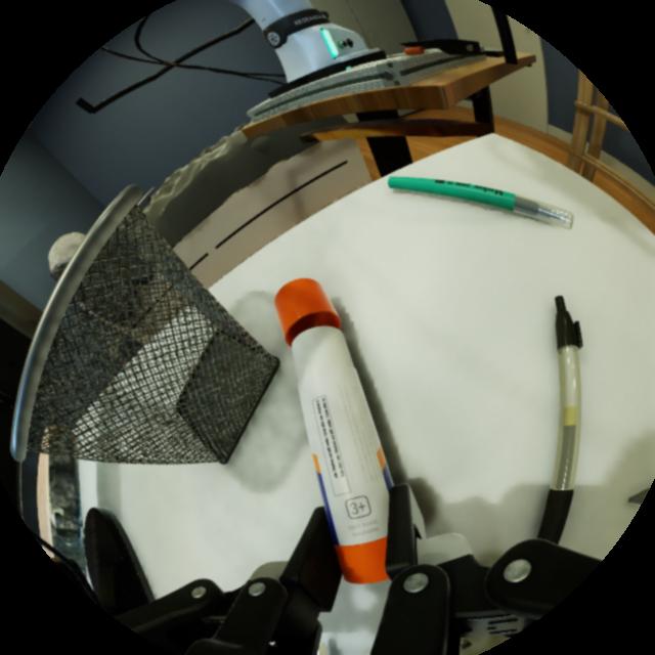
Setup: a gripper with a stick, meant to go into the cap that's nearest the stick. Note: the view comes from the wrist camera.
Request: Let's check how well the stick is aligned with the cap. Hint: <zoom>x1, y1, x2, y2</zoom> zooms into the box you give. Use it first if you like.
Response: <zoom>220, 260, 500, 540</zoom>
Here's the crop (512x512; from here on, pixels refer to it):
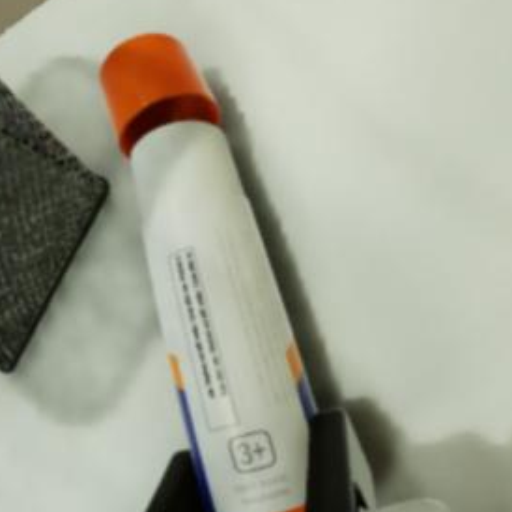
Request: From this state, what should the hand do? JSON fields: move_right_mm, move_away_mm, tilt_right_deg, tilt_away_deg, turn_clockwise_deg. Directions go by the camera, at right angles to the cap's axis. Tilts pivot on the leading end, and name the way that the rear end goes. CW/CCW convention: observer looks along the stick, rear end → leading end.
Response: {"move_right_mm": 0.1, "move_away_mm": -2.8, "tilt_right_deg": 7, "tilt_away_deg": 1, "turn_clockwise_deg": 0}
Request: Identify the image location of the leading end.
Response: [179, 152]
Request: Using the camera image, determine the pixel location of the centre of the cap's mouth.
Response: [170, 132]
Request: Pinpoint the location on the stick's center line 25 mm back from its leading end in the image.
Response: [201, 240]
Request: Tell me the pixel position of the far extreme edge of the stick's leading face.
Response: [189, 176]
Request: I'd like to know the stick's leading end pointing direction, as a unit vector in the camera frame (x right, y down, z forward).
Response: [-0.23, -0.76, 0.61]
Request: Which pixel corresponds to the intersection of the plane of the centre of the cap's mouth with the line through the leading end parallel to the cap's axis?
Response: [173, 138]
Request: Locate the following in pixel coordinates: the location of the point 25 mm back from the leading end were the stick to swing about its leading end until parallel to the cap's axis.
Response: [215, 236]
